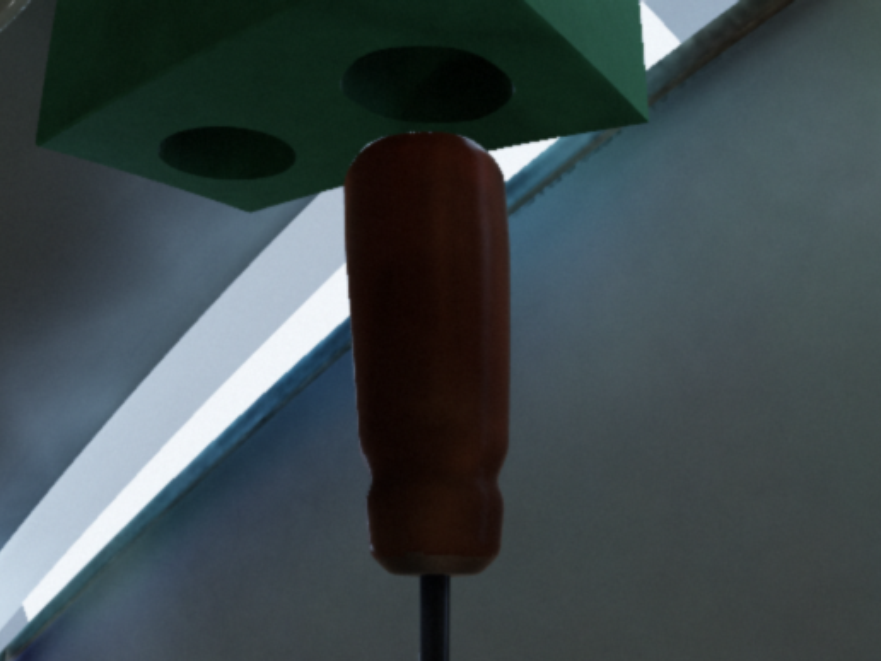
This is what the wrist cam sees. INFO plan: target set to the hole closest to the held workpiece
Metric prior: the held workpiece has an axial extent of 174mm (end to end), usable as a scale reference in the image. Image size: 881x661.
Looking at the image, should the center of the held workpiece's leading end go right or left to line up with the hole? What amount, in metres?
0.0005 m right

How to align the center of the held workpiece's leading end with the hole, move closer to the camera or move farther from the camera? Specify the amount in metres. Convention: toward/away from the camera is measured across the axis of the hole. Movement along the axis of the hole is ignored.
0.0054 m farther

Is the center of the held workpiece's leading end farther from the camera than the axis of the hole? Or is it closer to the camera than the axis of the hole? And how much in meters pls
0.0054 m closer

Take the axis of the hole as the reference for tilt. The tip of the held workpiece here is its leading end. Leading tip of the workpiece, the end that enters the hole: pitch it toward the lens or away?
Toward the lens

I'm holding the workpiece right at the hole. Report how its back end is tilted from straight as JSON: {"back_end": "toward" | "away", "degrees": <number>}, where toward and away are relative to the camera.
{"back_end": "toward", "degrees": 5}

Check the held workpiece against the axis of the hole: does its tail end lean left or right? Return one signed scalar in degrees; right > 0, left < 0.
4

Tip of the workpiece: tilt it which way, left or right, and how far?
4° to the right

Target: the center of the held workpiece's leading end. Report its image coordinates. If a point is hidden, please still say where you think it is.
(423, 163)

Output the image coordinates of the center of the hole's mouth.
(426, 87)

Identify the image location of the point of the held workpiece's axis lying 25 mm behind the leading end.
(428, 270)

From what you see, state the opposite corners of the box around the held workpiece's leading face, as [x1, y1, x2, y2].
[349, 127, 496, 195]

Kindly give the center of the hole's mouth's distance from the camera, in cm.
20.9 cm

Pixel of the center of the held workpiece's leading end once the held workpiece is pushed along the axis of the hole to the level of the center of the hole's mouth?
(424, 76)
